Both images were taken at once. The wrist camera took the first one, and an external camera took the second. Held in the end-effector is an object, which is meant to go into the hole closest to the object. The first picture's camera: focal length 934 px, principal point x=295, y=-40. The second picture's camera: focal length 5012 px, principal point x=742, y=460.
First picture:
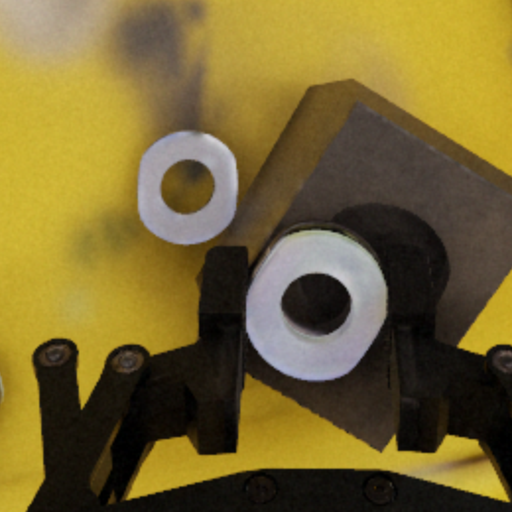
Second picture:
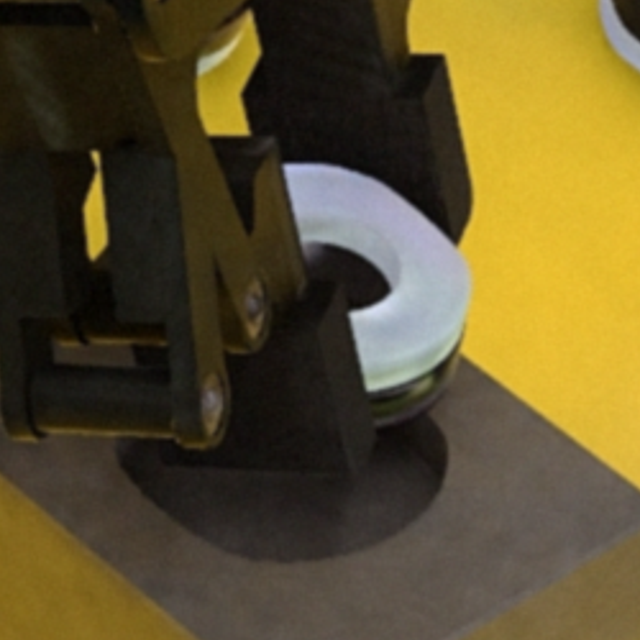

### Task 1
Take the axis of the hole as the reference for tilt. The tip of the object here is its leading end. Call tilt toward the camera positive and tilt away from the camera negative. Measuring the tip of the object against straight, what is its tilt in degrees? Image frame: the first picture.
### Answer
-7°
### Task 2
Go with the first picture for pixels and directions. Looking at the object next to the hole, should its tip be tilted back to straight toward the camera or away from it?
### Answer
Its tip should be tilted back toward the camera.
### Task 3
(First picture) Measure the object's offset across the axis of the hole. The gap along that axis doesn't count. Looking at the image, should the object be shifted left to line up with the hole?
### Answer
No
